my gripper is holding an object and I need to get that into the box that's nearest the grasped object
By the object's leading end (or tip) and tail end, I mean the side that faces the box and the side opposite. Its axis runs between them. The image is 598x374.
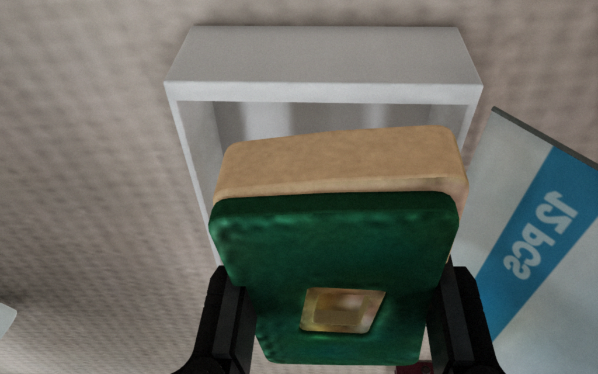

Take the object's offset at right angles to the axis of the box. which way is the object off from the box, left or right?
right
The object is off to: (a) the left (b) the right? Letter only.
b
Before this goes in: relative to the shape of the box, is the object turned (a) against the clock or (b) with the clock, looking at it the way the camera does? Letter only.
a
